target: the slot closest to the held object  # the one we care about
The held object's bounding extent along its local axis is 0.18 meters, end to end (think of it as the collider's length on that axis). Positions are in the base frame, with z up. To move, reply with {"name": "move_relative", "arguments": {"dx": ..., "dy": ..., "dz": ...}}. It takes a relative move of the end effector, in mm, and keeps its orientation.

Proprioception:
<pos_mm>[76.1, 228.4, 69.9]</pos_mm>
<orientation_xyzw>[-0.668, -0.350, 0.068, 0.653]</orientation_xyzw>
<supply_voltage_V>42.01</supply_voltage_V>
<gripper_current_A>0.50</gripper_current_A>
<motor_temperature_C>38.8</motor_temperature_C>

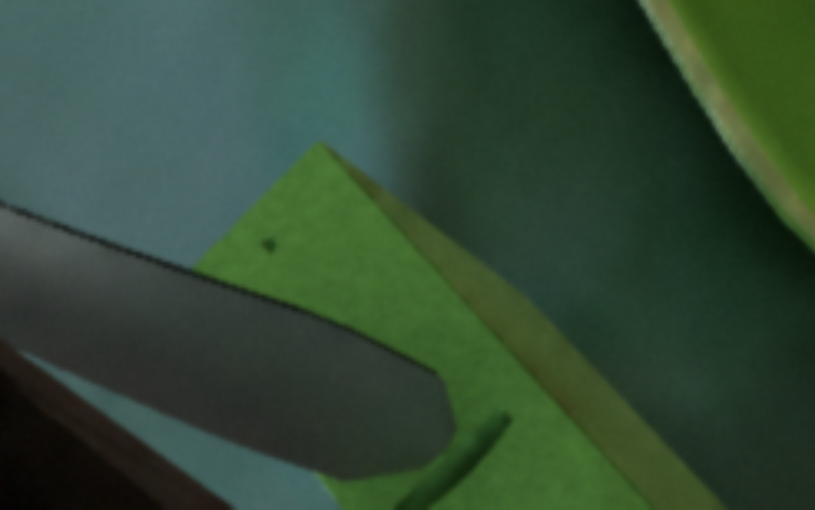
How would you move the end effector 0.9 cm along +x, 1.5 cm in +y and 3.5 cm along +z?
{"name": "move_relative", "arguments": {"dx": 9.0, "dy": 15.0, "dz": 35.0}}

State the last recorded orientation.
[-0.668, -0.350, 0.068, 0.653]
